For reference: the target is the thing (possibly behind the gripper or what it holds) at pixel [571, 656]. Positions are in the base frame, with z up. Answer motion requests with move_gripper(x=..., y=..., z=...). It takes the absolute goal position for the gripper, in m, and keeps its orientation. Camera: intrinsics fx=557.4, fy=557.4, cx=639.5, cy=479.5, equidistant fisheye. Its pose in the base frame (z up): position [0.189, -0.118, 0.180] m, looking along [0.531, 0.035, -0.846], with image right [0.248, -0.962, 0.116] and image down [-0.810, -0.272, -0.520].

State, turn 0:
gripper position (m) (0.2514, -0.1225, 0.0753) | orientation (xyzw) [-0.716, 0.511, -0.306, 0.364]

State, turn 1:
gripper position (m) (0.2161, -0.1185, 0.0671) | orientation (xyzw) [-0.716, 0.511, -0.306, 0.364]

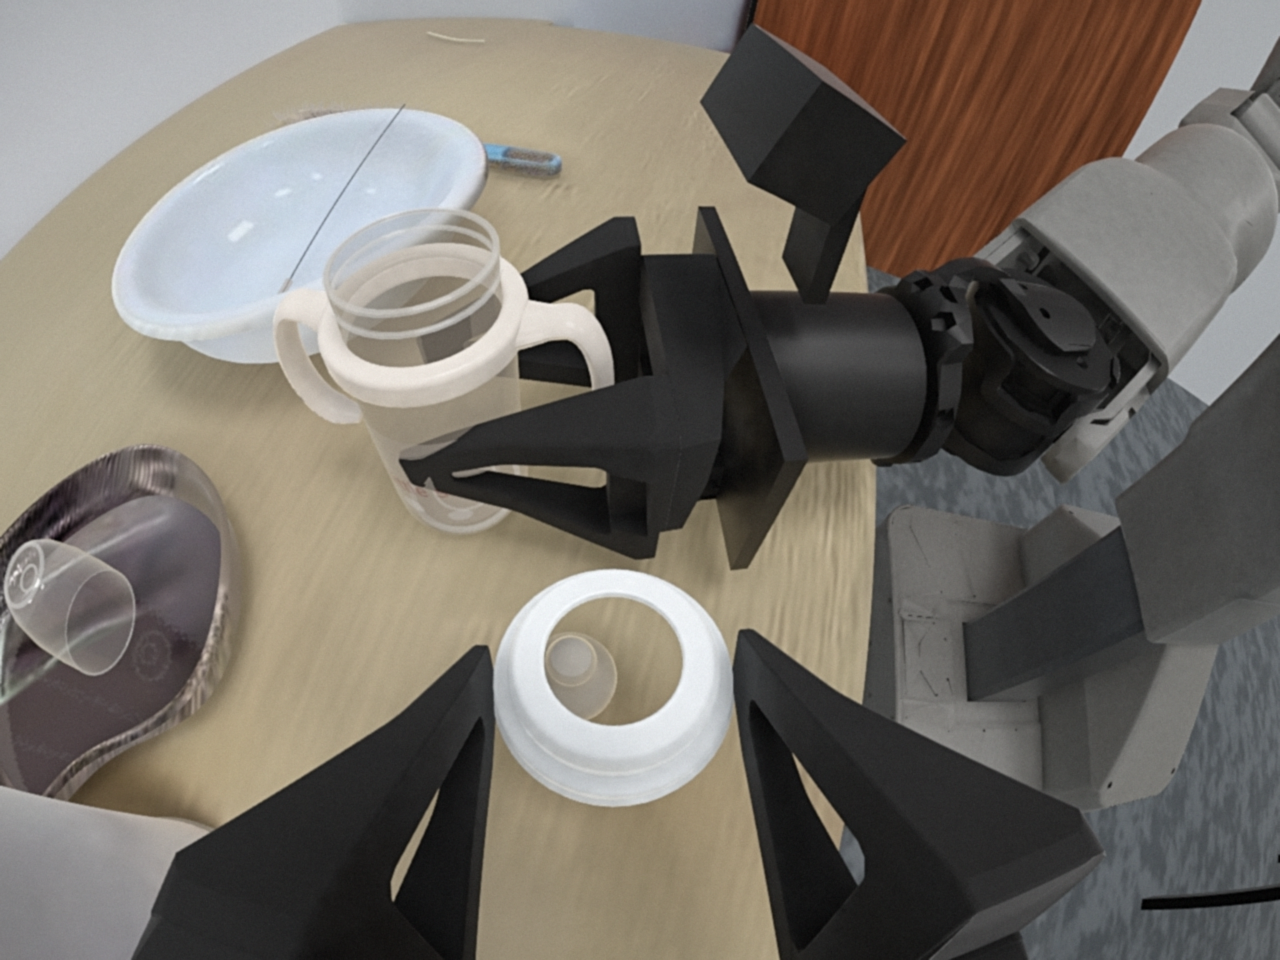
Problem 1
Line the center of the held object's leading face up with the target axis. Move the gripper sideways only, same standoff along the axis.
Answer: move_gripper(x=0.2222, y=-0.1072, z=0.0671)

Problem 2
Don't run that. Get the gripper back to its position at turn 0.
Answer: move_gripper(x=0.2514, y=-0.1225, z=0.0753)

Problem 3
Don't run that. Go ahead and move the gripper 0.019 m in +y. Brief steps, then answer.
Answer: Now at (0.2161, -0.1185, 0.0671)
Move by (0.0000, 0.0190, 0.0000)
x: 0.2161 + 0.0000 = 0.2161
y: -0.1185 + 0.0190 = -0.0995
z: 0.0671 + 0.0000 = 0.0671
Answer: move_gripper(x=0.2161, y=-0.0995, z=0.0671)
